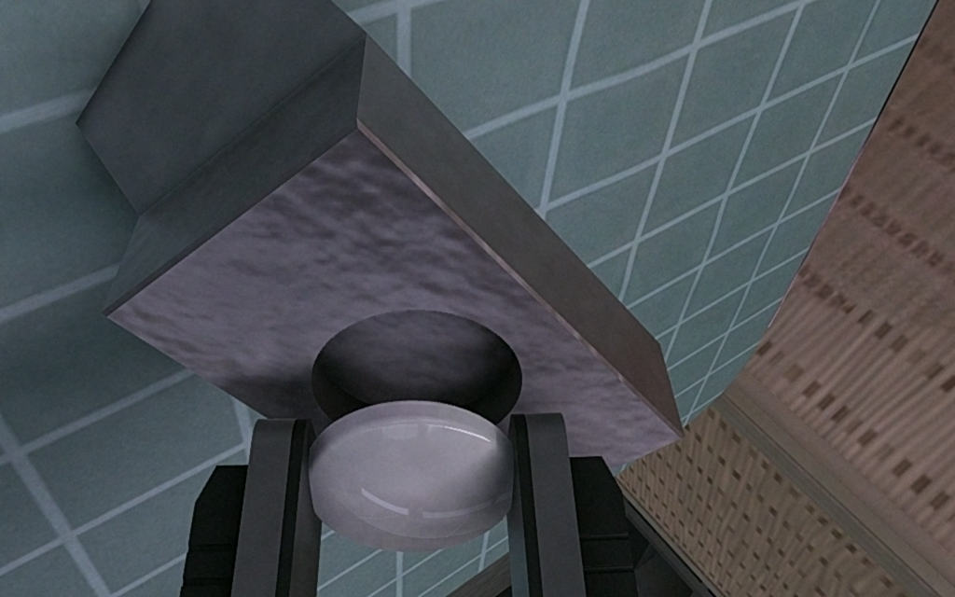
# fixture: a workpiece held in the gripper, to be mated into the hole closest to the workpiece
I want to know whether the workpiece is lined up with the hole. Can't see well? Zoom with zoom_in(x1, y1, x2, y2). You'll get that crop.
zoom_in(270, 220, 640, 590)
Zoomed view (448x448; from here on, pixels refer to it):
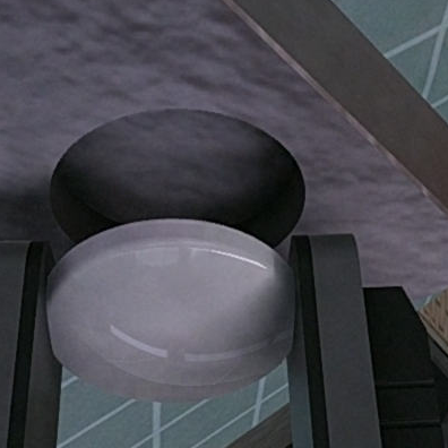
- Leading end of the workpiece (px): (173, 273)
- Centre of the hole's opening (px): (178, 200)
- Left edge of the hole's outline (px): (49, 198)
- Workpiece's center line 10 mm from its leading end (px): (172, 342)
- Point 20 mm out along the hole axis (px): (176, 345)
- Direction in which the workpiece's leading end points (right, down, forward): [-0.04, -0.64, 0.77]
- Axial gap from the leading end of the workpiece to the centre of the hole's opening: 6 mm
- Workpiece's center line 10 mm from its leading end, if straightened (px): (172, 346)
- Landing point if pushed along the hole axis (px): (174, 231)
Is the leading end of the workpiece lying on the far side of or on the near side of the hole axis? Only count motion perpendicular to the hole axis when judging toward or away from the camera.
Far side
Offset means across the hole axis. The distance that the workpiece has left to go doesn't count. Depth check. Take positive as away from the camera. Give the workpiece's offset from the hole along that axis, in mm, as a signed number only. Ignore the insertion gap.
+6
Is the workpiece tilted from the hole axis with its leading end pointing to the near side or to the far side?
Far side
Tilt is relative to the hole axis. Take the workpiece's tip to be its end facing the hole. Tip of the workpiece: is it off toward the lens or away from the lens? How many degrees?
Away from the lens, 4°
